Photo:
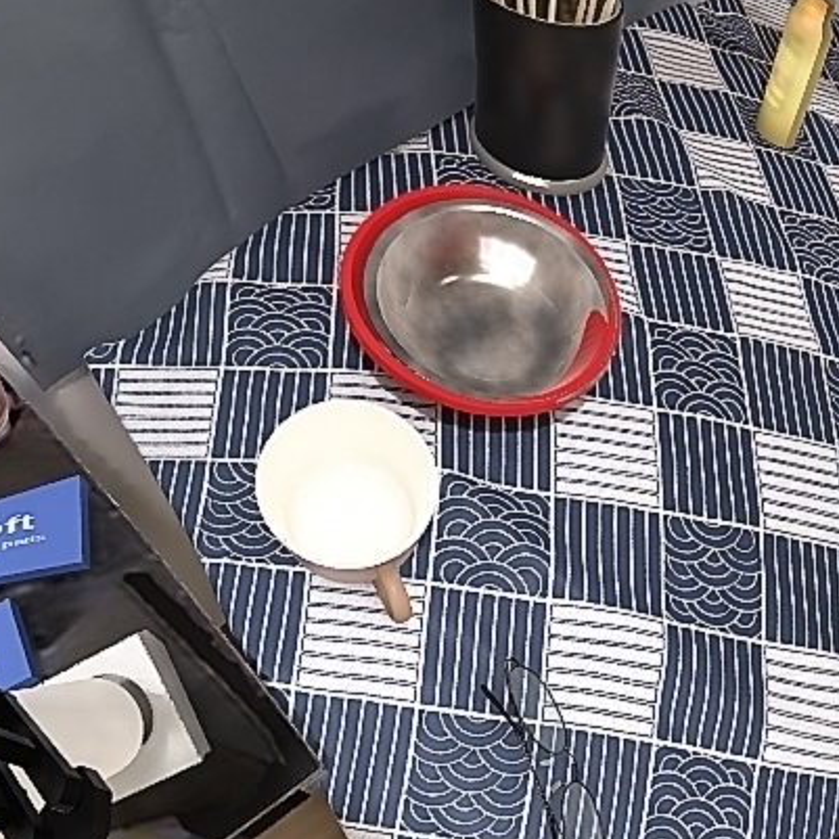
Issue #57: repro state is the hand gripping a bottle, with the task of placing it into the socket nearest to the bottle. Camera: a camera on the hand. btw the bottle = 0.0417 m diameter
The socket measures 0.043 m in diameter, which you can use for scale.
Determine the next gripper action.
Tilt the bottle's back end 6° to the right and 3° toward the bottom of the picture, pivoting on its leading end. Shift the bottle 3.5 mm to the left and 4.0 mm toward the bottom of the picture. Then push it straight in.
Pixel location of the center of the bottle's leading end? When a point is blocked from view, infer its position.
[95, 727]
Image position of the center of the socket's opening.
[109, 717]
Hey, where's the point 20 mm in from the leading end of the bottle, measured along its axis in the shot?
[80, 733]
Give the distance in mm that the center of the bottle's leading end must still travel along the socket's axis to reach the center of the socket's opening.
Hard to tell from nearly end-on: roughly 27 to 66 mm. A look from the side would help.
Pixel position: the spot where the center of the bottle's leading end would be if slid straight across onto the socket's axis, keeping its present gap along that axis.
[87, 736]
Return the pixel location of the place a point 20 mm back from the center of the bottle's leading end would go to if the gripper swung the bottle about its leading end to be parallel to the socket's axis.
[84, 736]
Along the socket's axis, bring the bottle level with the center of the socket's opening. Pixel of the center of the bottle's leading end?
[116, 710]
